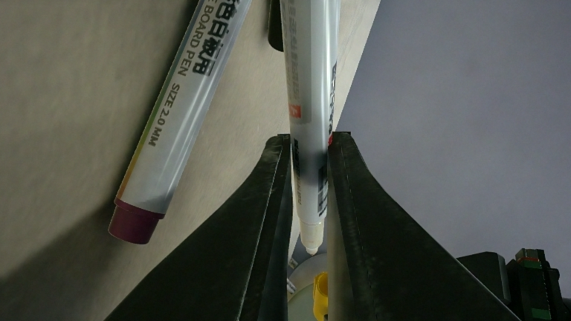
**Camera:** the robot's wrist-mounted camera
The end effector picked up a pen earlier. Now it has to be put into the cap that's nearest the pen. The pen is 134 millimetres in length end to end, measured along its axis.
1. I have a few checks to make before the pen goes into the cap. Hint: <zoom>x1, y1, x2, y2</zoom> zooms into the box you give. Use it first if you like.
<zoom>260, 201, 380, 321</zoom>
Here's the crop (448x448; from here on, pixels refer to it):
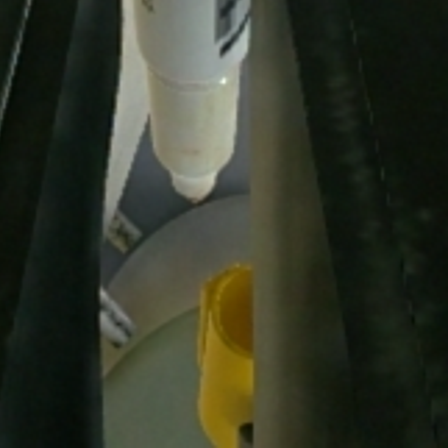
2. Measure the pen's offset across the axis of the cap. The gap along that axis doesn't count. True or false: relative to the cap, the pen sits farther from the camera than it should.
True
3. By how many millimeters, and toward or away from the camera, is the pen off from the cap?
6.2 mm away from the camera.
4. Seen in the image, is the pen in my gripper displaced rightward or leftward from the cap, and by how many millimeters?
Leftward, 8.0 mm
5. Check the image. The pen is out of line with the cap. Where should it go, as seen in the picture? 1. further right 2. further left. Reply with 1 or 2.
1
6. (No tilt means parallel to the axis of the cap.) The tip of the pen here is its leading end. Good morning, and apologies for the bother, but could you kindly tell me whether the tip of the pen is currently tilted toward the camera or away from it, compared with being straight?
Toward
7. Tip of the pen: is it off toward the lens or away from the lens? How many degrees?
Toward the lens, 2°
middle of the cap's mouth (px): [260, 310]
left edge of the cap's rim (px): [217, 305]
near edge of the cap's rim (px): [257, 354]
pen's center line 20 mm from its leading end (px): [193, 107]
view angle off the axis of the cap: 18°
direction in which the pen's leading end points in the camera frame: [0.05, 0.60, 0.80]
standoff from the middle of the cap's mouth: 14.8 mm
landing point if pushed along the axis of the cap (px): [192, 247]
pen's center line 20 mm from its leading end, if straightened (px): [195, 115]
